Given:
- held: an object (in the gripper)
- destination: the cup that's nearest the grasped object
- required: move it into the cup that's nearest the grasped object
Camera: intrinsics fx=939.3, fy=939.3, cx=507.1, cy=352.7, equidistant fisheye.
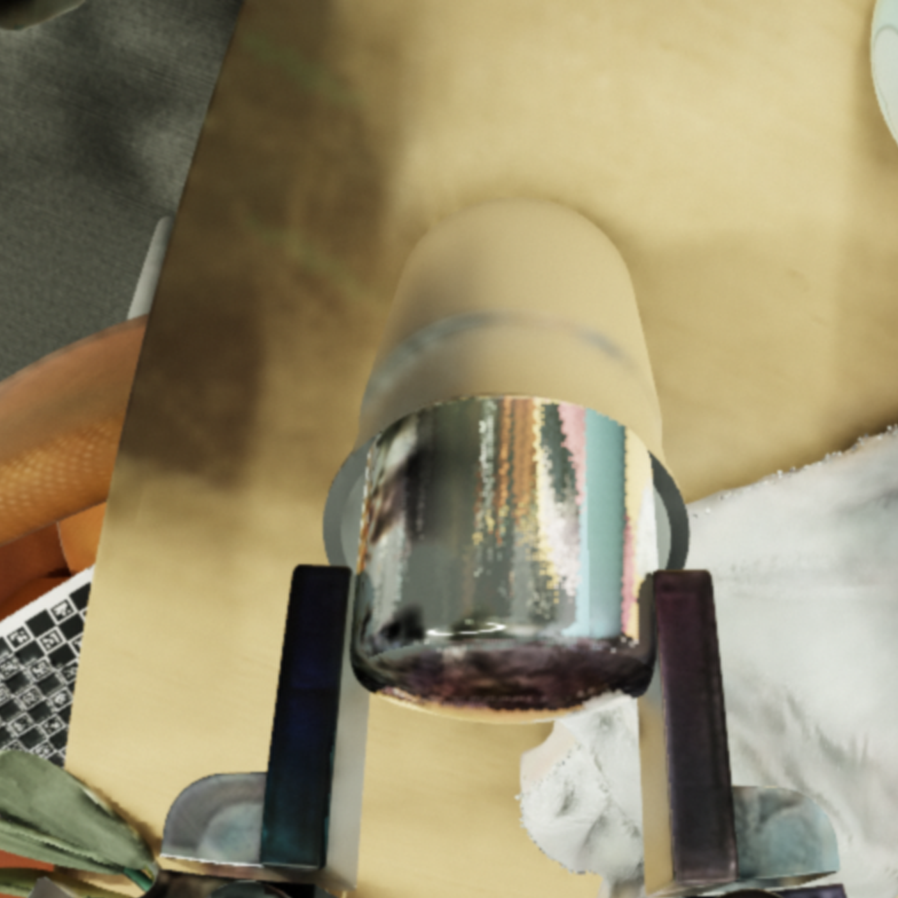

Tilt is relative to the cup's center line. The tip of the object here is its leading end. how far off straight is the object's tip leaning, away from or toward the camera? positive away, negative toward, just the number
-22°
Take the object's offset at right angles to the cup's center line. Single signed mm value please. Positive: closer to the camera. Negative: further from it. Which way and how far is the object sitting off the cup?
24
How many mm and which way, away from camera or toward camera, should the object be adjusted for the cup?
24 mm away from the camera.
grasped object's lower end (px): [509, 468]
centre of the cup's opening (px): [505, 548]
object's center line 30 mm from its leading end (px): [502, 687]
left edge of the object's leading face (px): [368, 463]
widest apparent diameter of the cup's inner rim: 329 px
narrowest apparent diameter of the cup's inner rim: 237 px
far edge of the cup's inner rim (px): [500, 653]
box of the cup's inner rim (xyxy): [342, 414, 670, 652]
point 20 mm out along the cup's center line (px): [500, 644]
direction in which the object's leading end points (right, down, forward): [0.03, -0.81, 0.59]
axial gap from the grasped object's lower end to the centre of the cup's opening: 9 mm
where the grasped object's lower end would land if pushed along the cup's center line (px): [511, 426]
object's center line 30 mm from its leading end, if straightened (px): [501, 640]
